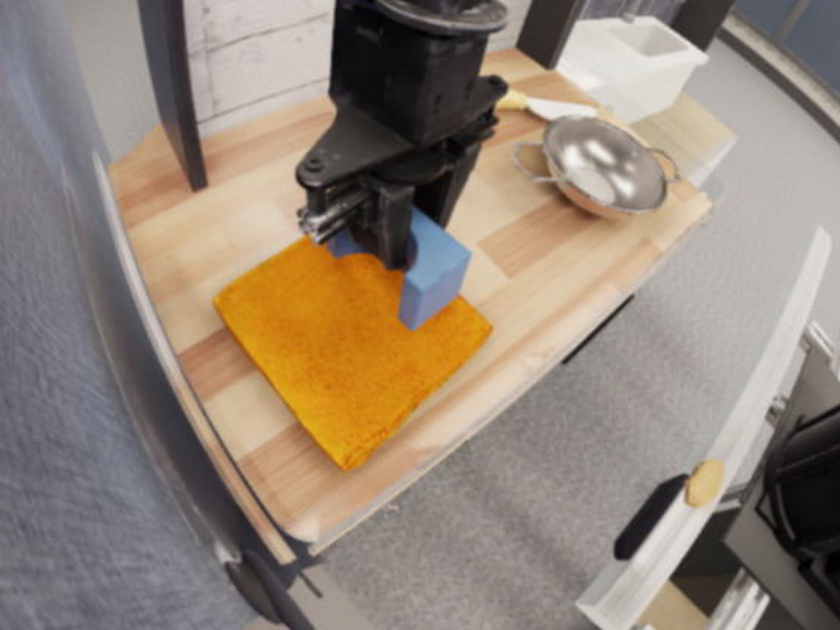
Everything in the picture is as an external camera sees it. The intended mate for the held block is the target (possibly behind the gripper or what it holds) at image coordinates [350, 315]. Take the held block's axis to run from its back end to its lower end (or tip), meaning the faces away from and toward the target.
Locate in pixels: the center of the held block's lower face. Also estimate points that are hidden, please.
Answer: [390, 272]

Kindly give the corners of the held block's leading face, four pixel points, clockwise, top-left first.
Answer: [324, 248], [374, 219], [460, 296], [410, 334]

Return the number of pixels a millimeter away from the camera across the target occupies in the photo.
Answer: 1.9

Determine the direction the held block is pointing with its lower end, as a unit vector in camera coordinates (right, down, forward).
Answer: [-0.22, 0.61, 0.76]

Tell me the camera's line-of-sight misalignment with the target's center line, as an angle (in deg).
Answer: 28°

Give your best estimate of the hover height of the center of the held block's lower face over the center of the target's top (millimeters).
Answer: 23 mm

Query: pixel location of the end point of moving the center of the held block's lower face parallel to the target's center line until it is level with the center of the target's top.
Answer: [386, 297]

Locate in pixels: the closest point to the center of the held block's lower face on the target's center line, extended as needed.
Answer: [350, 290]

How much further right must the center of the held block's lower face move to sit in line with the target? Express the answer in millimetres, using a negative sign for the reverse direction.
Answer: -17

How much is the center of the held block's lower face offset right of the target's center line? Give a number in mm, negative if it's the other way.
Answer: +17

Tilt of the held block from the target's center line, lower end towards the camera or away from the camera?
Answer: towards

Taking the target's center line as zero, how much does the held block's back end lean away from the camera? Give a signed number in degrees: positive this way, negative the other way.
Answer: +4

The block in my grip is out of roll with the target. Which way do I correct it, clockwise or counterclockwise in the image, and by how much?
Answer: Counterclockwise, by 2°.

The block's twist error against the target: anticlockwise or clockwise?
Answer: The twist error is clockwise.

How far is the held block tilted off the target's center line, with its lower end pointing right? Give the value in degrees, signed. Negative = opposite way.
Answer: +2

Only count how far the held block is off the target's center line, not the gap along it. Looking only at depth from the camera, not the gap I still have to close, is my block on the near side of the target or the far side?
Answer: It's on the far side.

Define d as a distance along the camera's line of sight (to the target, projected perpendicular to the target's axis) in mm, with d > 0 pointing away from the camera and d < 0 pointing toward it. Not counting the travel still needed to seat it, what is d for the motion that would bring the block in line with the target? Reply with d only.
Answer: -12
